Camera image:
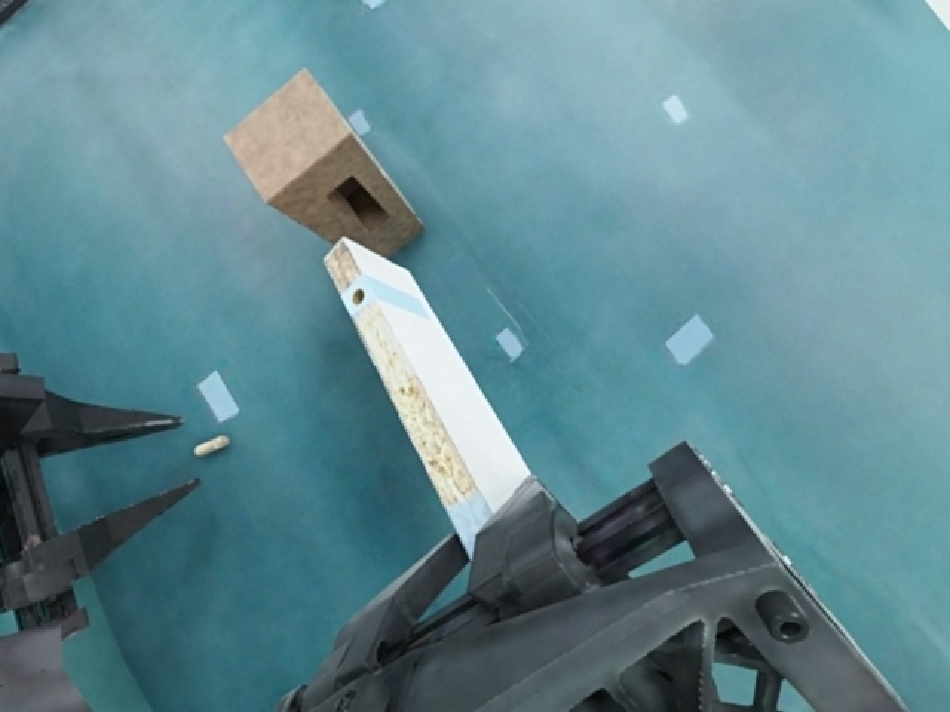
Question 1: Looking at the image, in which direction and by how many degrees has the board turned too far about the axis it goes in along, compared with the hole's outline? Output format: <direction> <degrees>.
counterclockwise 12
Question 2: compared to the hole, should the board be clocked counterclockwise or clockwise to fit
clockwise
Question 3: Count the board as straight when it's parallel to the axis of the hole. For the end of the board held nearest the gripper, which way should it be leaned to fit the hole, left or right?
right
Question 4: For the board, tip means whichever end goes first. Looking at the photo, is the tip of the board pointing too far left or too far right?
It's pointing too far right.
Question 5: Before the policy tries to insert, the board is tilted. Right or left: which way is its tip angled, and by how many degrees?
Right, 3 degrees
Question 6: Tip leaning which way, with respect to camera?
Away from the camera.
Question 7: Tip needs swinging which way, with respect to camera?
Toward the camera.
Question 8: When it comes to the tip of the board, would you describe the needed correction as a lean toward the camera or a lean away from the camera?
Toward
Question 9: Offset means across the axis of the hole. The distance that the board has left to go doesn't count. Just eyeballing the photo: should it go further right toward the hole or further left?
It should go further right.
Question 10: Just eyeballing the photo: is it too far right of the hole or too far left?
It's too far left.
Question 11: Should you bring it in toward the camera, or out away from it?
In toward the camera
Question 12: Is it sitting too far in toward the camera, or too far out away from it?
Too far out away from it
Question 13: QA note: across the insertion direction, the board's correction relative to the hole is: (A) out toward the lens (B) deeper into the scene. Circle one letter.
A
